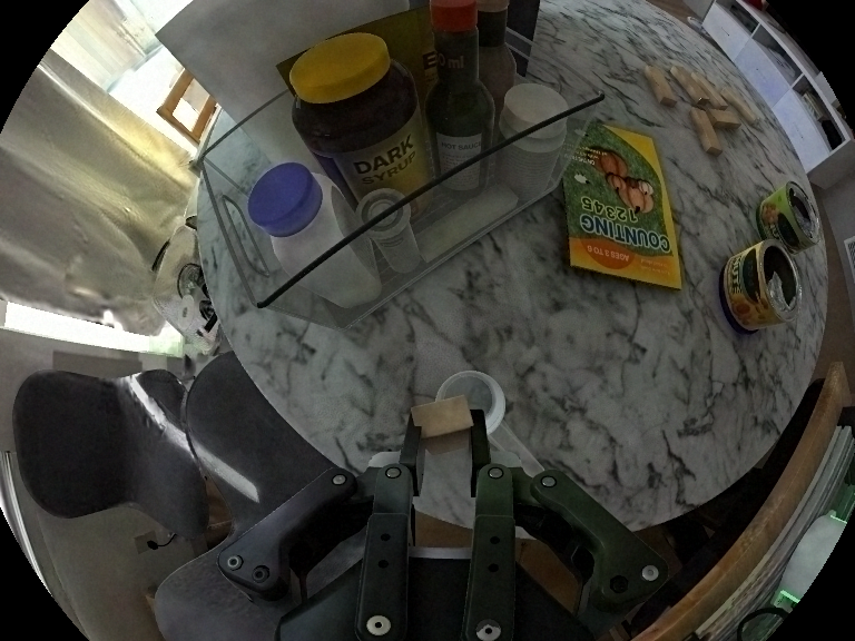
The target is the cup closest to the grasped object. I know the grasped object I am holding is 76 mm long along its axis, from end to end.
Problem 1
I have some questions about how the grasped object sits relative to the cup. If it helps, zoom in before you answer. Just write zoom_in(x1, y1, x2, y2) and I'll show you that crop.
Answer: zoom_in(290, 300, 540, 550)
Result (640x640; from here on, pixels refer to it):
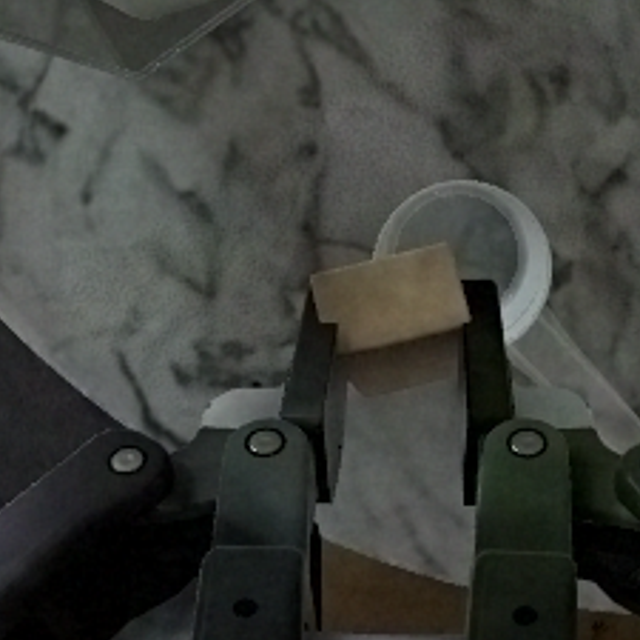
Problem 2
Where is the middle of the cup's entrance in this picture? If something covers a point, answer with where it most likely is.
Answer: [462, 270]
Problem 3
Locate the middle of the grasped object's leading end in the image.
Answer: [404, 359]
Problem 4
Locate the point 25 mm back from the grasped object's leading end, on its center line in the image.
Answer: [400, 344]
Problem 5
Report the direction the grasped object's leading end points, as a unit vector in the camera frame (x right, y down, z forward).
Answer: [0.09, 0.48, 0.87]
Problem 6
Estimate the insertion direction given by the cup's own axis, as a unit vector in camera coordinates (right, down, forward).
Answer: [0.10, 0.16, 0.98]
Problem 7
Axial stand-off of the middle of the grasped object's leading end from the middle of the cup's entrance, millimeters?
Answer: Unclear when looking along the axis: roughly 0 to 10 mm. A side view would help.
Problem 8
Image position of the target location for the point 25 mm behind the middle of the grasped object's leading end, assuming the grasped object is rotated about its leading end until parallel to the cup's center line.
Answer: [400, 381]
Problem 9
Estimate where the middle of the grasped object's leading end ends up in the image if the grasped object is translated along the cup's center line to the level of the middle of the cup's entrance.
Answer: [404, 355]
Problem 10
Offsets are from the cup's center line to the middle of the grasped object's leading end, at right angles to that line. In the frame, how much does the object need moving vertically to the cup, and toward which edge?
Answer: 22.5 mm, toward the top edge
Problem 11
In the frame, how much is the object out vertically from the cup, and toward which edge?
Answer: 22.5 mm, toward the bottom edge
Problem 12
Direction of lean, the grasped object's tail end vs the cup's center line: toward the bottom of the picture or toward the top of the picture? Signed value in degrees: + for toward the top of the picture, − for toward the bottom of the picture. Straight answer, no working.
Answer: 20
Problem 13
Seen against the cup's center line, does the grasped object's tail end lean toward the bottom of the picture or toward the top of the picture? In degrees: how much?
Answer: 20° up
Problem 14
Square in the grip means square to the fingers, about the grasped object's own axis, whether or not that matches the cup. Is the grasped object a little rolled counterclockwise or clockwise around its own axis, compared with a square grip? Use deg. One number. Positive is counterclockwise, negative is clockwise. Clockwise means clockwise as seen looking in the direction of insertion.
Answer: 14
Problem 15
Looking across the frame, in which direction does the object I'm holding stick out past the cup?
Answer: To the left.
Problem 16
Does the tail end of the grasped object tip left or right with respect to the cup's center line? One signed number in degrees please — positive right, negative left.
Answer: 0
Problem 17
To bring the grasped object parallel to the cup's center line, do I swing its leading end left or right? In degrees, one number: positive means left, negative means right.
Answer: 0
